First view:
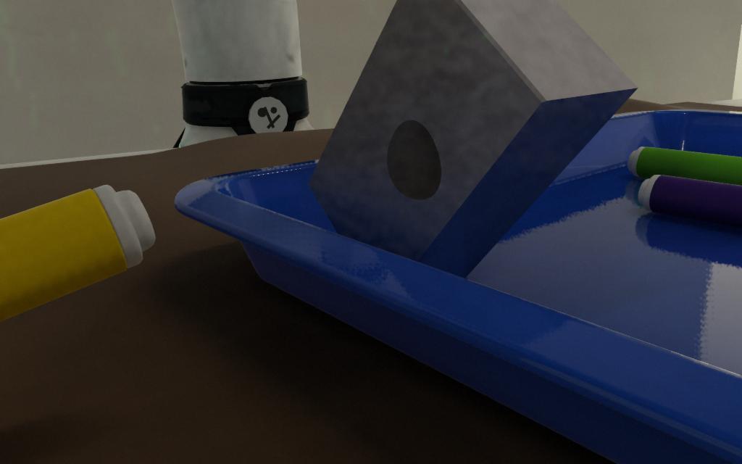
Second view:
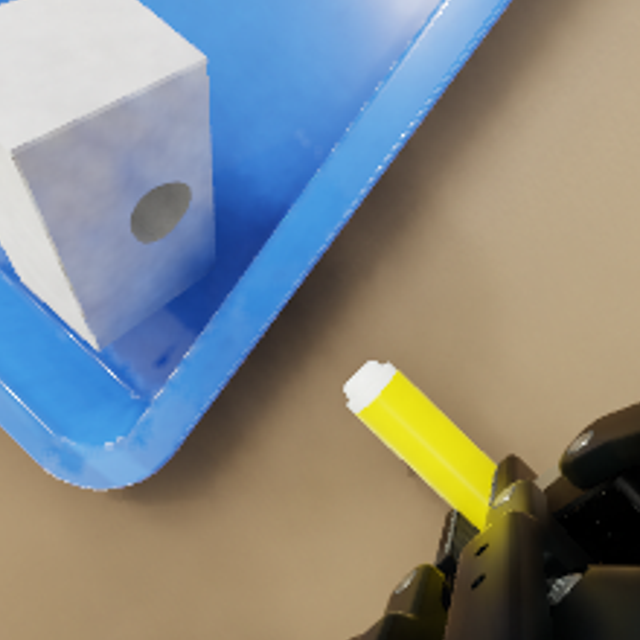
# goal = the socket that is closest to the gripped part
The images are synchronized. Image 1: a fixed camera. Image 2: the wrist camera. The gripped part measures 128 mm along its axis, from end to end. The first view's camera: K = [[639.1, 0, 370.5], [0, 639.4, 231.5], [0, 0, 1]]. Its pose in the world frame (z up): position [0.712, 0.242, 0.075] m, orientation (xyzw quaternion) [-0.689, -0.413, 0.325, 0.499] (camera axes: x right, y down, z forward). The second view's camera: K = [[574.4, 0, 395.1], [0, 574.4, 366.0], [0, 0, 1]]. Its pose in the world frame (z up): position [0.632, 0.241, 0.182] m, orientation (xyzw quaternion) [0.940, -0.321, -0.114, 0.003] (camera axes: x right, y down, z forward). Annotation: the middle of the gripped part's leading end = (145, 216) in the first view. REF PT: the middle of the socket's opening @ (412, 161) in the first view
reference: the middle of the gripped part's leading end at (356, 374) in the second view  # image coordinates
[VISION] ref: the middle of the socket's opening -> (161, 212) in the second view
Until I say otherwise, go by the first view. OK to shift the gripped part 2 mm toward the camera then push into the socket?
Not yet. That move goes the wrong way. Tilt the gripped part's tail end 9.8° up in the image and 8.6° toward the camera, pivoting on its leading end. Move the gripped part 2 mm away from the camera. Then slide it straight in.
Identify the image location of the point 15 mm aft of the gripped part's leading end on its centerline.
(60, 248)
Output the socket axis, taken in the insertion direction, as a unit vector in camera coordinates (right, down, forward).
[0.78, -0.21, 0.59]
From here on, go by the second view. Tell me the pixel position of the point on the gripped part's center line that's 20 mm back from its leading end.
(413, 428)
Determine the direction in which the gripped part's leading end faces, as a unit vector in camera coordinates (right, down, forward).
[-0.72, -0.69, -0.11]
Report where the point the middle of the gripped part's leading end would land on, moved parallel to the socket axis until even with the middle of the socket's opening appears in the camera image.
(164, 207)
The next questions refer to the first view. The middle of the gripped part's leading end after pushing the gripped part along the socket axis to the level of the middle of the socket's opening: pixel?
(417, 163)
